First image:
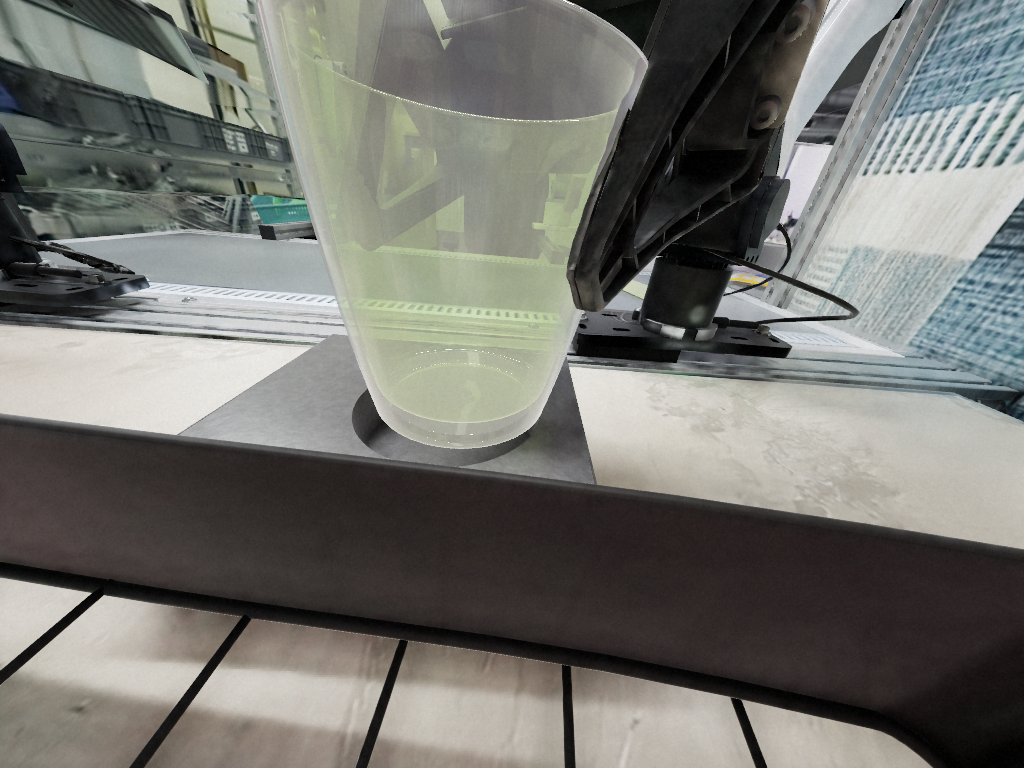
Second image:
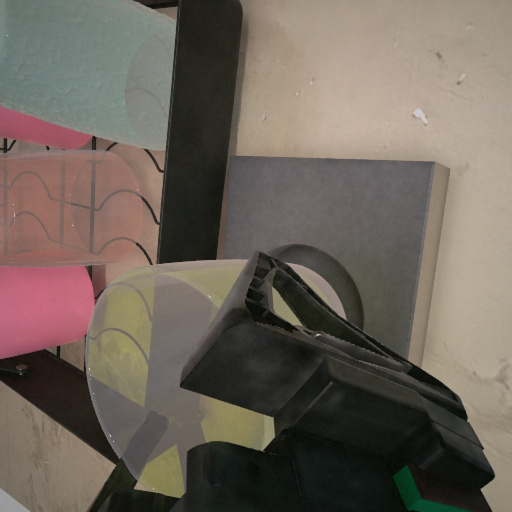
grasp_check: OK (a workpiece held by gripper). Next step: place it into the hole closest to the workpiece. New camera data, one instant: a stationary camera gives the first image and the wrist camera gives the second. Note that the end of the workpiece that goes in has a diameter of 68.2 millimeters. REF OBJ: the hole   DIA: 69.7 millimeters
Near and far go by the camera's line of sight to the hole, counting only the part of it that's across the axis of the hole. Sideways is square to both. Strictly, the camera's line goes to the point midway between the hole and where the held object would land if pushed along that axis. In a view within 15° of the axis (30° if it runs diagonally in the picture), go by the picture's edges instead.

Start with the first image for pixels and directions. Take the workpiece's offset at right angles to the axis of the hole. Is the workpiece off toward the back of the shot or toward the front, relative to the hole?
Toward the front
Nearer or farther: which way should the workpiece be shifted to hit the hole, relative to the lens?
Farther
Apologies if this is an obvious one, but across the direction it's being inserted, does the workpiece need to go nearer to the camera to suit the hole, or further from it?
further
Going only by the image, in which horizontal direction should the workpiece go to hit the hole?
Leftward
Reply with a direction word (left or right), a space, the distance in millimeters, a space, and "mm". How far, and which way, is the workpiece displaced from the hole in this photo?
right 4.6 mm
